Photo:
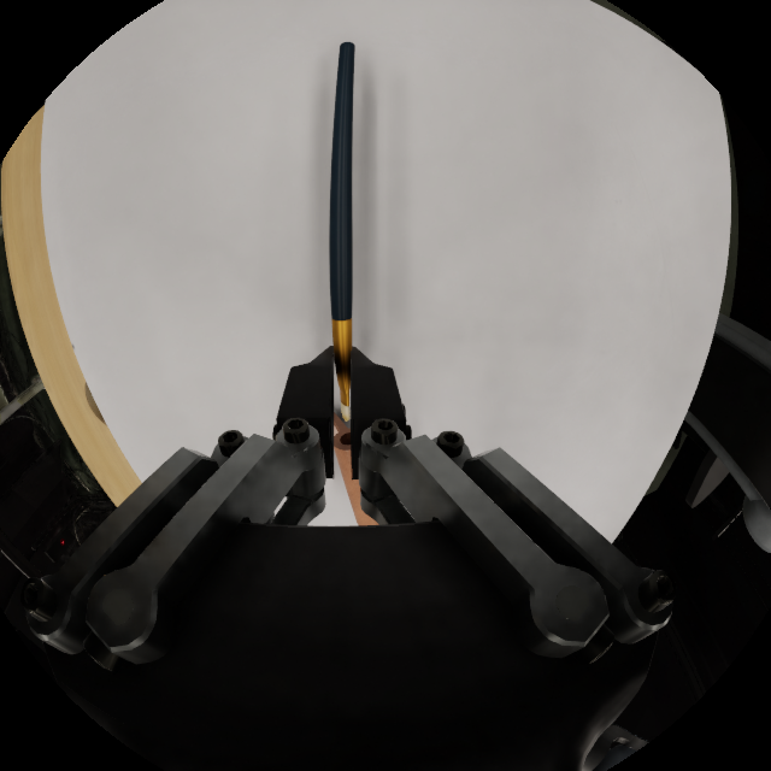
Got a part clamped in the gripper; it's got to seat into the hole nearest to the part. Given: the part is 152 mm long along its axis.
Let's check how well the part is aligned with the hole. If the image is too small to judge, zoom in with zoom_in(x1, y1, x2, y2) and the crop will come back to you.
zoom_in(280, 350, 410, 480)
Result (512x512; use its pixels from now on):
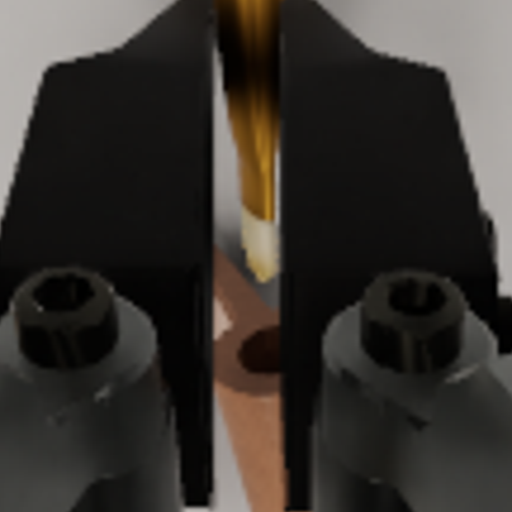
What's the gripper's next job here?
Swing the part's back end 8 deg left, pivoting on its leading end. Move the part 1.8 mm closer to the camera. Then push it straight in.
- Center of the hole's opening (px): (275, 349)
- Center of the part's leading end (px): (261, 279)
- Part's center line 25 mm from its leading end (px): (251, 63)
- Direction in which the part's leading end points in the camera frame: [-0.02, 0.89, 0.46]
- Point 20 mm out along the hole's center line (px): (239, 195)
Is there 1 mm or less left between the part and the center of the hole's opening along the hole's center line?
No
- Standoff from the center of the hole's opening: 8.3 mm
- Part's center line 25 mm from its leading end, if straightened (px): (214, 69)
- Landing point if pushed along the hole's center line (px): (275, 339)
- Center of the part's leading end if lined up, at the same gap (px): (261, 289)
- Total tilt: 8 deg
